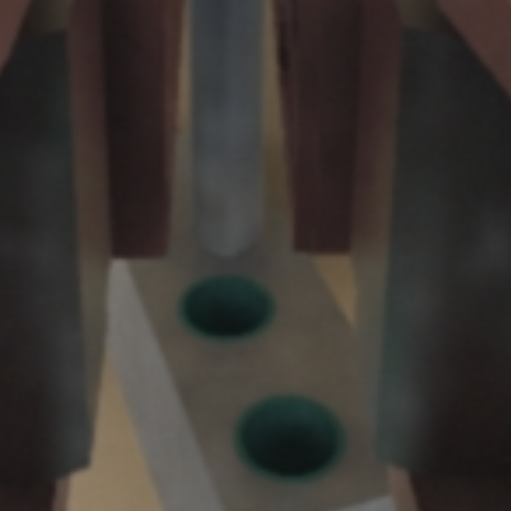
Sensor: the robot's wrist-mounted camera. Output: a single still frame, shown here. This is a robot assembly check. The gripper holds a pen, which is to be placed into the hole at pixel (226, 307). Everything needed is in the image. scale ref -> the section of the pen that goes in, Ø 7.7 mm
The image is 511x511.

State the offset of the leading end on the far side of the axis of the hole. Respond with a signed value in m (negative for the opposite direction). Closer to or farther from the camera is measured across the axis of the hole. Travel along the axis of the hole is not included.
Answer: 0.0106
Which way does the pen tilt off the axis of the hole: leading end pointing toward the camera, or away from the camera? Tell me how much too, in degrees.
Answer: 0 degrees
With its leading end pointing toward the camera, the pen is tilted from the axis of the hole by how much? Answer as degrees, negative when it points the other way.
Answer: 0
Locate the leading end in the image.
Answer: (227, 236)
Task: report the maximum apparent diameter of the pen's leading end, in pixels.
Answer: 71 px
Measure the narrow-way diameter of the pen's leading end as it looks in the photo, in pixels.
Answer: 45 px
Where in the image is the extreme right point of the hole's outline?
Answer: (268, 307)
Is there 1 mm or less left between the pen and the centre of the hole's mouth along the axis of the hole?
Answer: yes
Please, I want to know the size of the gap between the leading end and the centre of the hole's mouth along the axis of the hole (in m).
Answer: 0.0005 m
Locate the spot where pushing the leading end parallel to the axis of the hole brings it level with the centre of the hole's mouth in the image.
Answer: (227, 240)
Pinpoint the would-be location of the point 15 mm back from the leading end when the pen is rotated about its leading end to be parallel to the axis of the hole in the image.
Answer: (229, 118)
